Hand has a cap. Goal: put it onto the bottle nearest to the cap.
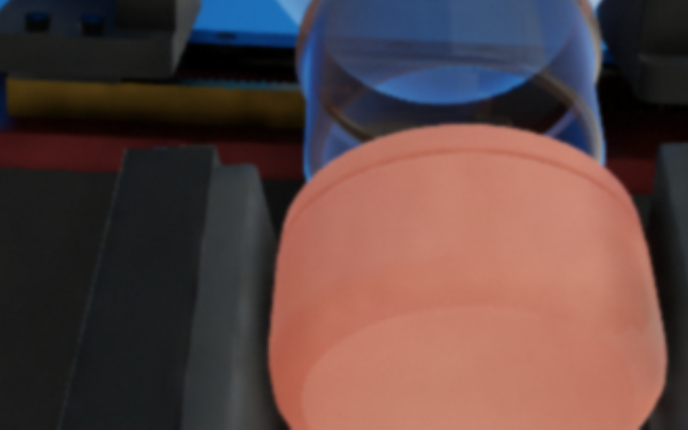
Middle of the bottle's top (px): x=454, y=167
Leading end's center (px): x=460, y=241
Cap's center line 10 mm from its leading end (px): x=465, y=346
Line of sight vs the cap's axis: 52 deg
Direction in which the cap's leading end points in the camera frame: [0.00, -0.66, 0.75]
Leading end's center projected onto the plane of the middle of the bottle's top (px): x=457, y=197
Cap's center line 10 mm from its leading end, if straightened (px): x=467, y=342
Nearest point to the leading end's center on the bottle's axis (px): x=457, y=210
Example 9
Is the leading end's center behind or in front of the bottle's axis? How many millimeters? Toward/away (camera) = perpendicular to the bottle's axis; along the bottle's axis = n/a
Behind, 3.8 mm
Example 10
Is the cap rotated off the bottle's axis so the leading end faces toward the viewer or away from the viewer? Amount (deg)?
Toward, 3 deg
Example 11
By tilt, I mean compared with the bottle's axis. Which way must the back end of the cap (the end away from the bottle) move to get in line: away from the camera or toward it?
Toward it
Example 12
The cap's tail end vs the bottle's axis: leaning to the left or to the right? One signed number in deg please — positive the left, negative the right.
1
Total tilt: 3 deg
